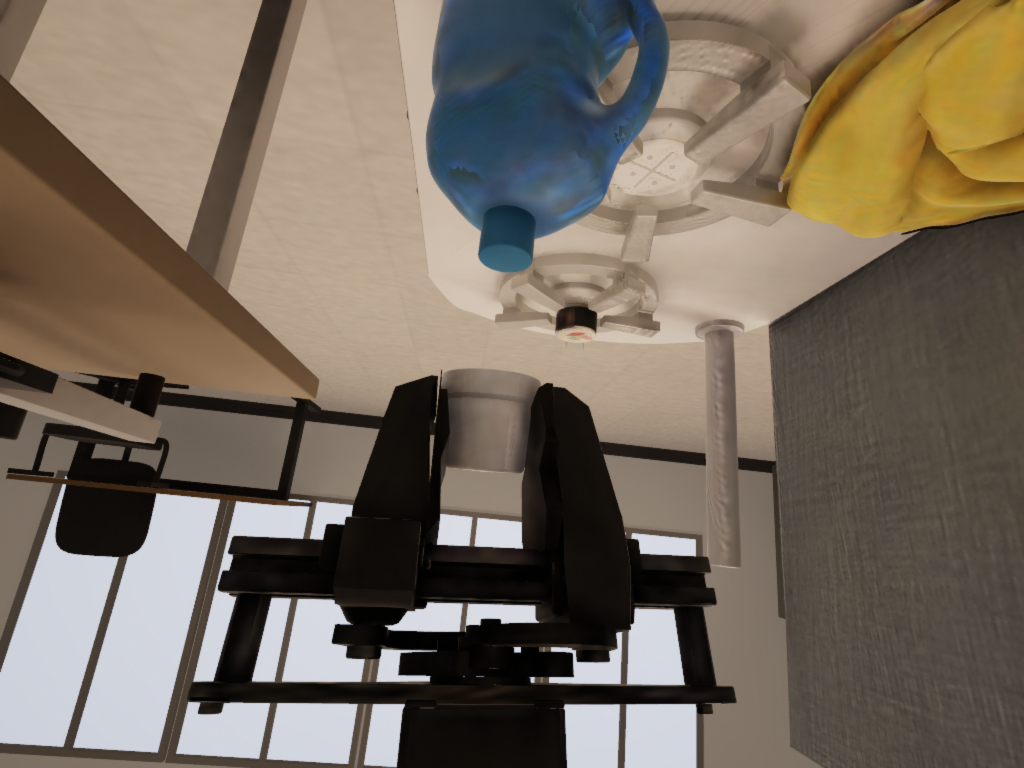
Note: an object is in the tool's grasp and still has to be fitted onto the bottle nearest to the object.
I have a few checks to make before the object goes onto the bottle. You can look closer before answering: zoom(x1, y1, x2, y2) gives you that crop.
zoom(290, 150, 640, 500)
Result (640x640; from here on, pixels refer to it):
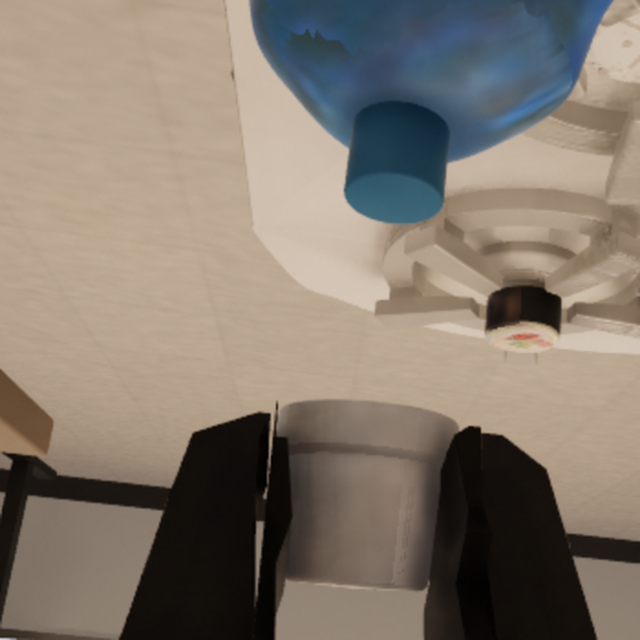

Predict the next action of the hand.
Swing the object's back end 5° nearer to the camera, pivoting on its leading end. Move the object 1.9 mm further from the camera. Then guide it straight on.
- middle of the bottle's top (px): (393, 201)
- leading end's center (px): (369, 417)
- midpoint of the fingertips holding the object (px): (367, 449)
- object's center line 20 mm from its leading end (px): (357, 559)
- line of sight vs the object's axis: 79°
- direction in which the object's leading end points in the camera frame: [0.08, -0.98, 0.18]
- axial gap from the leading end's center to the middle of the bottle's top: 35.4 mm
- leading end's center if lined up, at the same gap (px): (368, 421)
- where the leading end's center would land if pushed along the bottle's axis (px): (394, 194)
